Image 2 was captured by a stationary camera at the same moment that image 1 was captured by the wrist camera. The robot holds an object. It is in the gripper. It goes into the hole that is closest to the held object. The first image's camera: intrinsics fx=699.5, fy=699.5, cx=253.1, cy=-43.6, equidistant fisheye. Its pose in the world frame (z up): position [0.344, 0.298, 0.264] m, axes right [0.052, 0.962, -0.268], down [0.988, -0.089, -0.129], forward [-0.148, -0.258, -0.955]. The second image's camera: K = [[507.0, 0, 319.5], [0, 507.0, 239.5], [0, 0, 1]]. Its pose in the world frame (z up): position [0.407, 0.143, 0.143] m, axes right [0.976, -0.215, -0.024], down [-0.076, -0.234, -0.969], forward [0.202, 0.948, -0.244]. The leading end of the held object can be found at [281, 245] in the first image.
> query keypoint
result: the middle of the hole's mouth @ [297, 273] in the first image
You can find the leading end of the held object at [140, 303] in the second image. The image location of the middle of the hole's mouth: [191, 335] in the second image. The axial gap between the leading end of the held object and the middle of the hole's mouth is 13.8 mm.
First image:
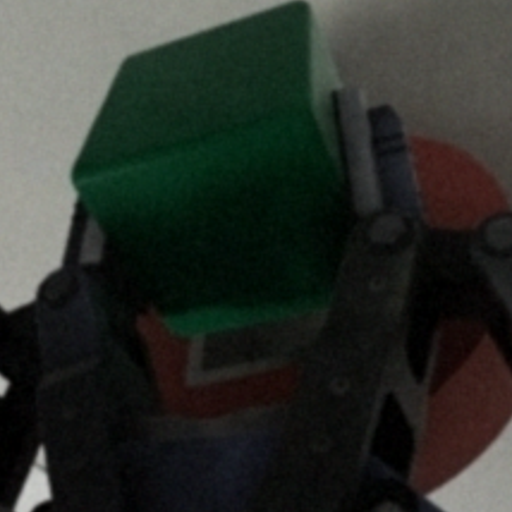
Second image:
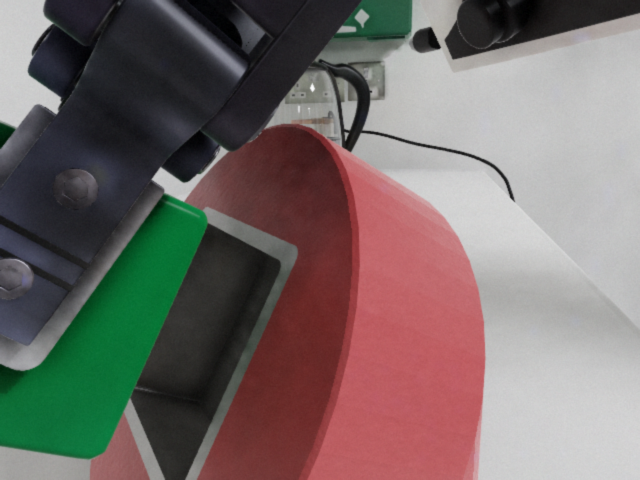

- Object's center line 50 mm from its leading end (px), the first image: [197, 79]
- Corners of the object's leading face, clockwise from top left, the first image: [201, 204], [370, 158], [388, 296], [174, 341]
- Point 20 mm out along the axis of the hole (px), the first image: [263, 222]
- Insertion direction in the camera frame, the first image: [0.44, 0.85, 0.29]
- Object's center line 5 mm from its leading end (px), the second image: [118, 296]
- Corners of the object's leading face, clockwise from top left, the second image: [166, 192], [214, 216], [102, 467], [88, 363]
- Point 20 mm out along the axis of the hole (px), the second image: [108, 312]
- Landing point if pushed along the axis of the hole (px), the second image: [194, 320]
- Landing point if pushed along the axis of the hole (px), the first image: [303, 280]

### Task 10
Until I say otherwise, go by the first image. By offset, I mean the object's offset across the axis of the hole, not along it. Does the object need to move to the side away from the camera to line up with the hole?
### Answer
Yes

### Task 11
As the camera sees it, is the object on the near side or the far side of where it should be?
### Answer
the near side

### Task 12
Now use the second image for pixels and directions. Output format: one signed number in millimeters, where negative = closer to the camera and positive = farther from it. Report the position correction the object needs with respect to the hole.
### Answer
-1.0

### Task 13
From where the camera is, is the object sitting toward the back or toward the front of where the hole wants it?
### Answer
back
